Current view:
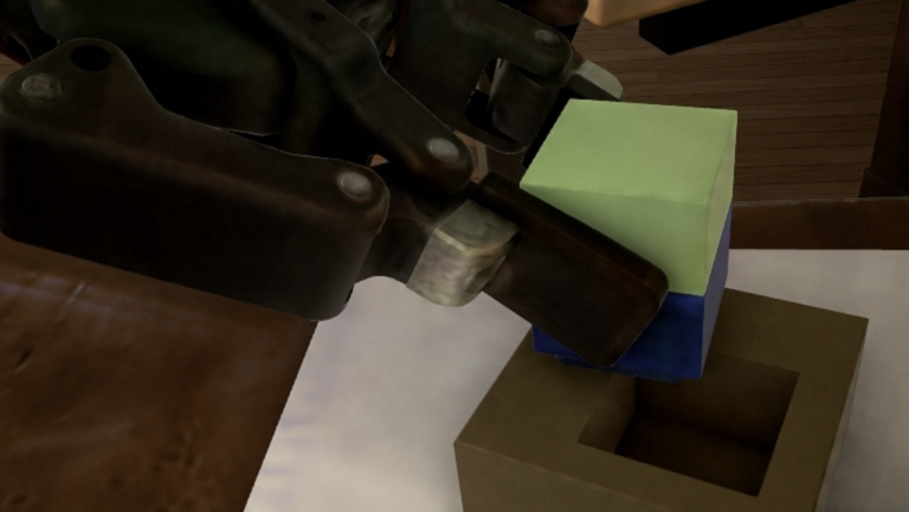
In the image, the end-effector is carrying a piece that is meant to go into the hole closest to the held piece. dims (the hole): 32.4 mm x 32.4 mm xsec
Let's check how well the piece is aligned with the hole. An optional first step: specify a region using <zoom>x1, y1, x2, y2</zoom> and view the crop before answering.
<zoom>429, 32, 909, 512</zoom>
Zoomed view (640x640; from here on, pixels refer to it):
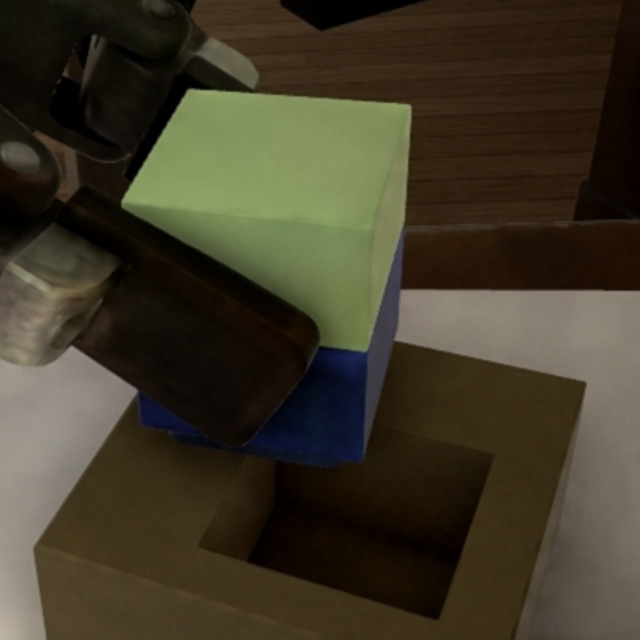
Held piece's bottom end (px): (272, 398)
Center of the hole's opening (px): (349, 499)
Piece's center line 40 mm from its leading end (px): (271, 169)
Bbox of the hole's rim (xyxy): [196, 400, 495, 620]
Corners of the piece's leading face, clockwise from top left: (210, 334), (377, 357), (345, 473), (163, 442)
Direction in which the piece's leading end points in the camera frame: [0.11, 0.81, 0.58]
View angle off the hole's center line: 45 degrees
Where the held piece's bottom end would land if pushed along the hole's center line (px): (272, 406)
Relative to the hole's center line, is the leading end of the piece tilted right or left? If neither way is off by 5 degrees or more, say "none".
none
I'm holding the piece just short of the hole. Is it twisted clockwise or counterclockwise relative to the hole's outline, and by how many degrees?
Counterclockwise, 7 degrees.
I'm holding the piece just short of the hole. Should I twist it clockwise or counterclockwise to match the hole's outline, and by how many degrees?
Clockwise, 7 degrees.
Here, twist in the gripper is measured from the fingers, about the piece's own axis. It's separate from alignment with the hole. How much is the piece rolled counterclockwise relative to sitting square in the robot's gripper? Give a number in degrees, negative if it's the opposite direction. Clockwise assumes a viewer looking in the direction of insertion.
+6
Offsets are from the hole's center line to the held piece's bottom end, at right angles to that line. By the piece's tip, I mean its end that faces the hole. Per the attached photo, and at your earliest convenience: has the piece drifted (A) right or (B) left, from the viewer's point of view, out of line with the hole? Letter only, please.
B
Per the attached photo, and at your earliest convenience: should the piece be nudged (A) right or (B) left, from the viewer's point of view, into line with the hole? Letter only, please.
A
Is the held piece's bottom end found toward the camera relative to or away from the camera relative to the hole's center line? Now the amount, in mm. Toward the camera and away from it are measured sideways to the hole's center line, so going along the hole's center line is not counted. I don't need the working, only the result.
Away, 19 mm
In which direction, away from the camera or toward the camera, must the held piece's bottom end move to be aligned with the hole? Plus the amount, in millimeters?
Toward, 19 mm
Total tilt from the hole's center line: 1 degree
